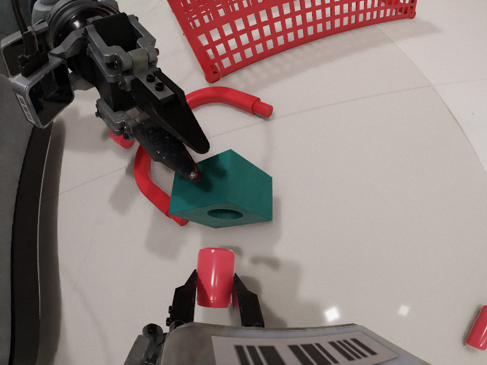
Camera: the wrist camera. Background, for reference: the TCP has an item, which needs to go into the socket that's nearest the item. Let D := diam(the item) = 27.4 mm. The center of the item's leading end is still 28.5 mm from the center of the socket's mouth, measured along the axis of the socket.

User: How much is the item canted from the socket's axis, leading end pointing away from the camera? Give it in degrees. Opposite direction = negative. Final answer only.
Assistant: -3
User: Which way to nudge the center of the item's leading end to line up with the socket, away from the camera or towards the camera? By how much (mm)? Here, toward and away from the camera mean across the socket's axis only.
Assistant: Can't tell exactly from this view: probably between 1.0 mm towards and 12.0 mm away. I'd look again from closer, or from another side.
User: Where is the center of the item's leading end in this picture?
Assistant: (217, 249)
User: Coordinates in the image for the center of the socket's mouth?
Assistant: (225, 214)
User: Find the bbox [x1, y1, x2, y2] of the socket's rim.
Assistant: [206, 209, 243, 219]
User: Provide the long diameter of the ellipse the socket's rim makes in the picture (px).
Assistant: 36
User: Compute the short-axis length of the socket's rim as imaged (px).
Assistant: 10
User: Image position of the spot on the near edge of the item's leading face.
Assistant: (216, 247)
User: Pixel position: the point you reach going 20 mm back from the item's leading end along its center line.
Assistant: (215, 275)
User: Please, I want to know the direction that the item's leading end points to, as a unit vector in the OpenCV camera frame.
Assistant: [0.05, -0.93, 0.36]
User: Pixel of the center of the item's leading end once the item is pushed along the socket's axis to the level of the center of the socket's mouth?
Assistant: (219, 212)
